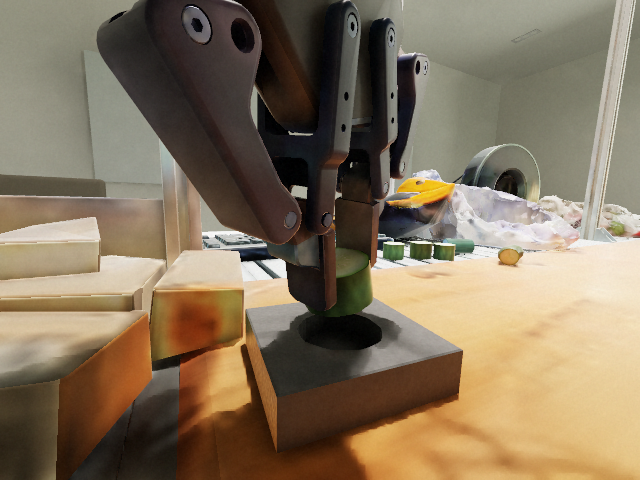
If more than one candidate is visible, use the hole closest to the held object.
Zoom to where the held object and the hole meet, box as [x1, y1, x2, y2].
[260, 230, 430, 400]
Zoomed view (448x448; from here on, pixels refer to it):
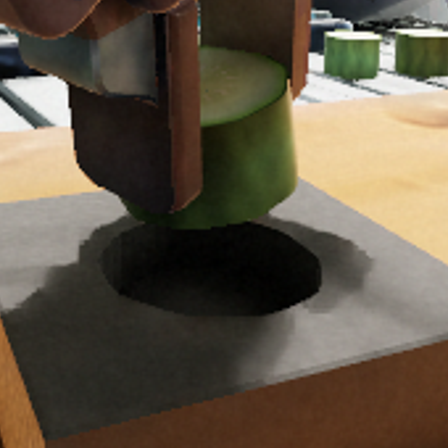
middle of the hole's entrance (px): [210, 259]
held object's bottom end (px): [207, 173]
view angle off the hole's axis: 64°
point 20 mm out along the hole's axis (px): [214, 153]
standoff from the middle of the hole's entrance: 11.8 mm
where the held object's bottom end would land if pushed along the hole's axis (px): [205, 230]
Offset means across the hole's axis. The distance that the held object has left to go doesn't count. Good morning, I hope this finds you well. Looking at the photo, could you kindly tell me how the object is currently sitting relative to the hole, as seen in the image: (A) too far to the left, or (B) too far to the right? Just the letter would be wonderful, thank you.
A
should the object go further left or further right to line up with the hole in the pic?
further right
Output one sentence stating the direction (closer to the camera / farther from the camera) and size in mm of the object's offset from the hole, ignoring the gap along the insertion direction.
The object is 12.5 mm farther from the camera.
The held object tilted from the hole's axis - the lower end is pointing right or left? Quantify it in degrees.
right, 9°
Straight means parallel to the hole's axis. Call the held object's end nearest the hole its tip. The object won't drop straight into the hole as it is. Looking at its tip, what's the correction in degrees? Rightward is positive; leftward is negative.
-9°
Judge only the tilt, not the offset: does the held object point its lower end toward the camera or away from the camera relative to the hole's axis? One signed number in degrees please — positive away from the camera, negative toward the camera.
13
